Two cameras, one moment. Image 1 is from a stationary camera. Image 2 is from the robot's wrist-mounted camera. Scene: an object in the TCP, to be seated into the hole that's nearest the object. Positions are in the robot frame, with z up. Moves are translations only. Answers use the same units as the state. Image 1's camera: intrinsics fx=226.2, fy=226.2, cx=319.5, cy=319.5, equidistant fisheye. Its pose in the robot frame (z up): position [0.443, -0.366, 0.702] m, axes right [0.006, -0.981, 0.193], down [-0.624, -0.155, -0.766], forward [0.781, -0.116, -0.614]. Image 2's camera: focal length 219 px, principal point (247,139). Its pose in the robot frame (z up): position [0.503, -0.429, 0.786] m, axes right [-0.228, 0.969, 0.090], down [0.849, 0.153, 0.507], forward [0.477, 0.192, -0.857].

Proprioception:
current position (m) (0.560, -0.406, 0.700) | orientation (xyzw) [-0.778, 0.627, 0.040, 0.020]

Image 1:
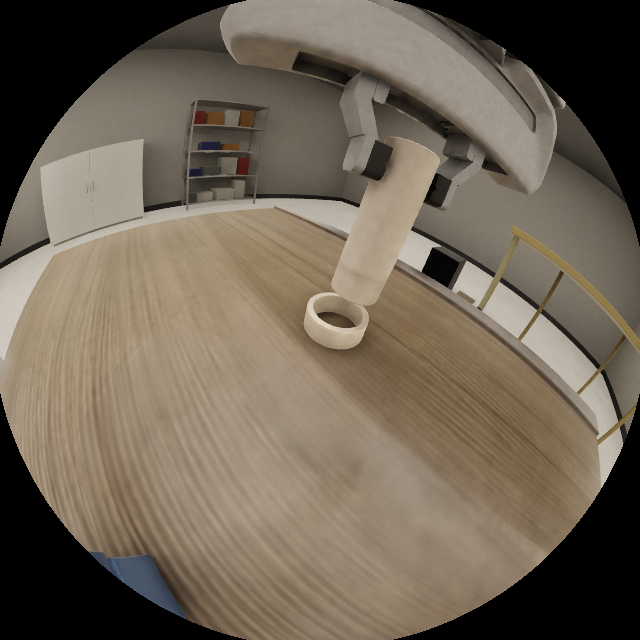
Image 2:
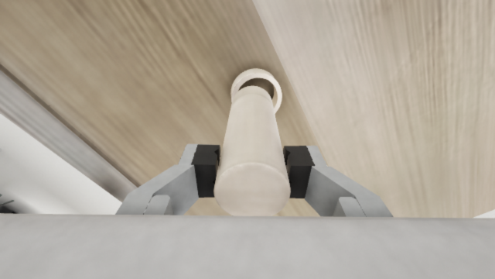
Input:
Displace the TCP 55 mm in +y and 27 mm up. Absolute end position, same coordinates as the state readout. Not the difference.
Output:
(0.560, -0.351, 0.727)
